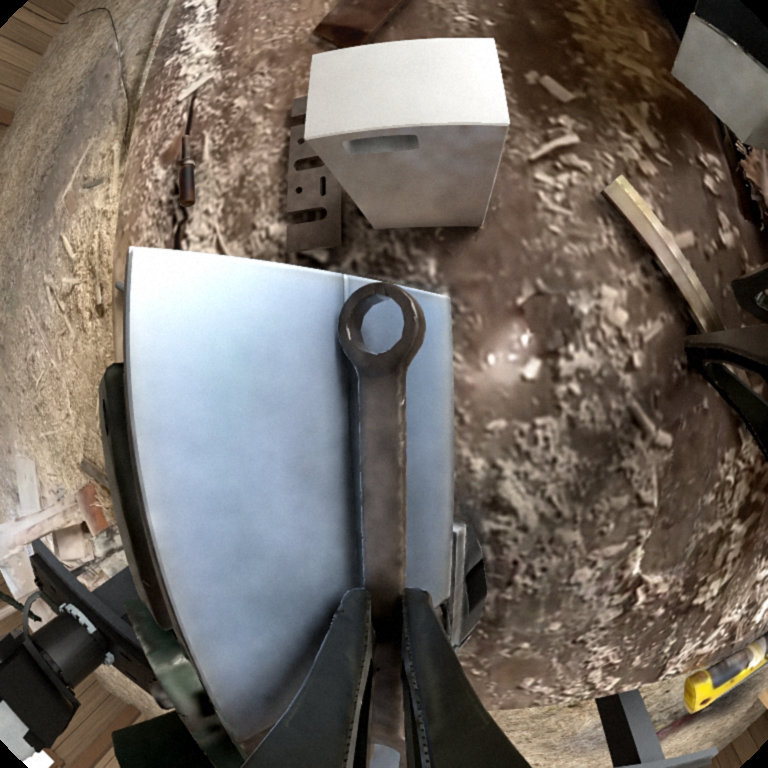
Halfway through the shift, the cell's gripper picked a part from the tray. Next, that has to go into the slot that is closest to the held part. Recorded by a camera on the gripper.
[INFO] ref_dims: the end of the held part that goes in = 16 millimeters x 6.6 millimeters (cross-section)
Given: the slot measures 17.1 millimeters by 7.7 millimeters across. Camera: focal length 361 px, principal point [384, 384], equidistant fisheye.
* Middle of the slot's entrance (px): [381, 144]
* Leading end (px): [381, 284]
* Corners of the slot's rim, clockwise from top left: [340, 141], [416, 133], [420, 149], [349, 155]
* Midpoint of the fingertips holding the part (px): [387, 604]
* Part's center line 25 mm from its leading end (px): [380, 418]
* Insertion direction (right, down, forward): [-0.01, -0.99, -0.13]
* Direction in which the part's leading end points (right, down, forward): [0.01, -1.00, -0.01]
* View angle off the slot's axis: 59 degrees
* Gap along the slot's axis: 35 mm
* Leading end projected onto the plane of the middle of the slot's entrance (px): [380, 126]
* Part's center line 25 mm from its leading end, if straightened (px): [382, 415]

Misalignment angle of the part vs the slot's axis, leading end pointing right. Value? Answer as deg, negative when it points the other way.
1

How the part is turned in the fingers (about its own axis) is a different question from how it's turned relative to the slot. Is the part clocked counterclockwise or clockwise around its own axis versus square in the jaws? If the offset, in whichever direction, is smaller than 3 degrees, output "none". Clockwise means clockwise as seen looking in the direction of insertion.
Counterclockwise

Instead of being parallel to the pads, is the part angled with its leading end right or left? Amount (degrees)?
1 degree right

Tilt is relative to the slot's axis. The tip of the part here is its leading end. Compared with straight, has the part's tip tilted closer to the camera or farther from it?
Farther from the camera.

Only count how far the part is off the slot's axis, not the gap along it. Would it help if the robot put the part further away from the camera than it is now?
Yes

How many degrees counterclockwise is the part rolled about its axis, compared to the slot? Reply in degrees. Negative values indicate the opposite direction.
11
